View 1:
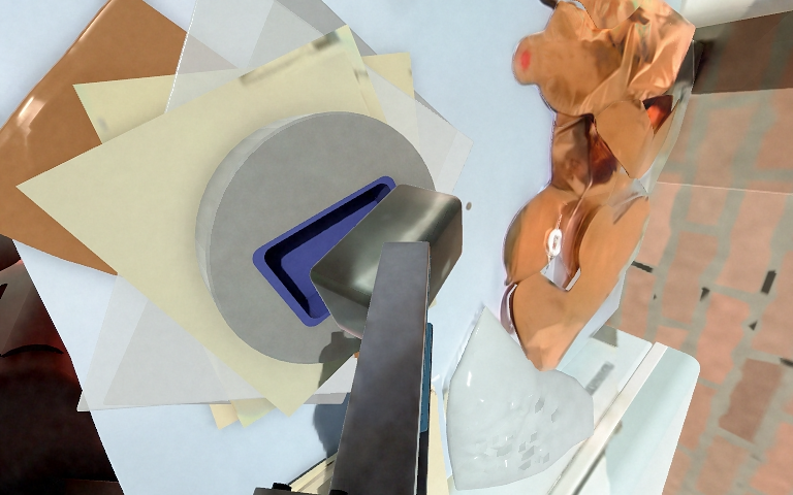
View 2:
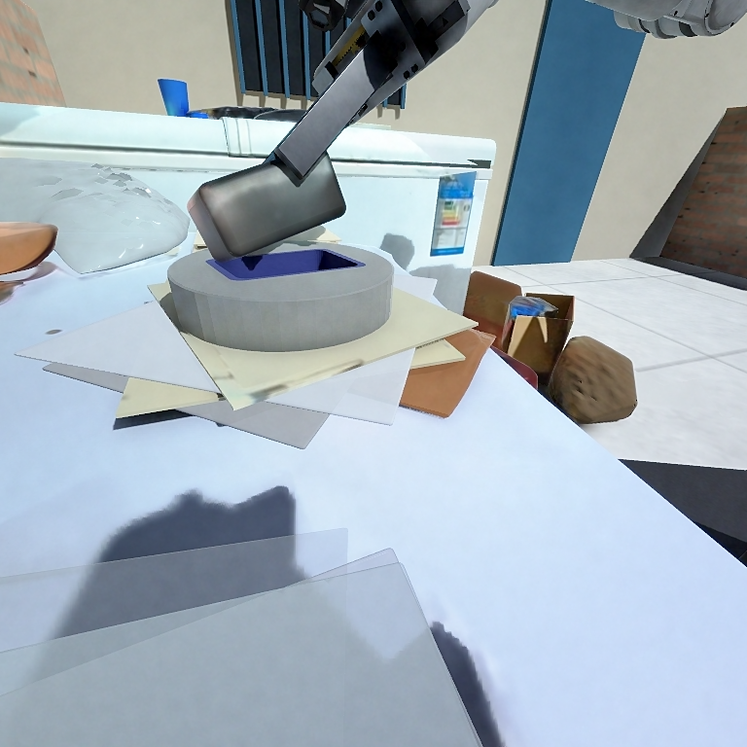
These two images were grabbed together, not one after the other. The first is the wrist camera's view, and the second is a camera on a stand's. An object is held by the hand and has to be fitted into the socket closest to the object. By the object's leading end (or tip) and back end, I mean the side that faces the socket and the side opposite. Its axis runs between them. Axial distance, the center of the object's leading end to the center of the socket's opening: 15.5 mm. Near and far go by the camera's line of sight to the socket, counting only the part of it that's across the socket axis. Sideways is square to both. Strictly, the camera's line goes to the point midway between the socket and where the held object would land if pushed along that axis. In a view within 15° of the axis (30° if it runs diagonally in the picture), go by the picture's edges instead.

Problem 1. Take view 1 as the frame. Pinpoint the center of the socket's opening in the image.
(349, 247)

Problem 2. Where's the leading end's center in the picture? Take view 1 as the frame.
(366, 248)

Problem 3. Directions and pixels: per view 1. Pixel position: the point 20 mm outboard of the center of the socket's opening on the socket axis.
(368, 257)

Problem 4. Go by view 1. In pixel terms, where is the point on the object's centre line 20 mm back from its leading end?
(397, 260)

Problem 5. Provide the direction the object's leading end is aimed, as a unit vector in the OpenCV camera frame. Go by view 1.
[-0.85, -0.30, 0.44]

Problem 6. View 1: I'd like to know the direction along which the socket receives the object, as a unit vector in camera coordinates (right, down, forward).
[-0.61, -0.26, 0.75]

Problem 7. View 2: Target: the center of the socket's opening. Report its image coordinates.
(287, 262)

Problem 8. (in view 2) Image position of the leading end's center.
(282, 240)

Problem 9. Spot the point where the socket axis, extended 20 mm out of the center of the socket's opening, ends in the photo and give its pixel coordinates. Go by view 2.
(284, 231)

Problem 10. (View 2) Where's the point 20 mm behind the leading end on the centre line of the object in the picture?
(268, 208)

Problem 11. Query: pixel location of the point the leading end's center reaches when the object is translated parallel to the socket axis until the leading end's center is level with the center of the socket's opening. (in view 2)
(284, 264)

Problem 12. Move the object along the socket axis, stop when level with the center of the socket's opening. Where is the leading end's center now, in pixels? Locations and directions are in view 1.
(352, 241)

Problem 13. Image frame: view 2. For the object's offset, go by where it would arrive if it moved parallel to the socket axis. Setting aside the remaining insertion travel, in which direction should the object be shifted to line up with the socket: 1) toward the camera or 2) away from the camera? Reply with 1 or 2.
2

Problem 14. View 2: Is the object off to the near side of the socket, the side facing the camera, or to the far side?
near

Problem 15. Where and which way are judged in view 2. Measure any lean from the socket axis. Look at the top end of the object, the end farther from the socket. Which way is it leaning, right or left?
Left

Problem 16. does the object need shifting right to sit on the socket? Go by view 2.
yes

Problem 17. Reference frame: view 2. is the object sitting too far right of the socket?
no

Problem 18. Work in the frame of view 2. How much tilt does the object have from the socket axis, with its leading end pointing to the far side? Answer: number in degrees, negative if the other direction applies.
-10

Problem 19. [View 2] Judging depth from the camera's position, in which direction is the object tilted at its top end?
Away from the camera's position
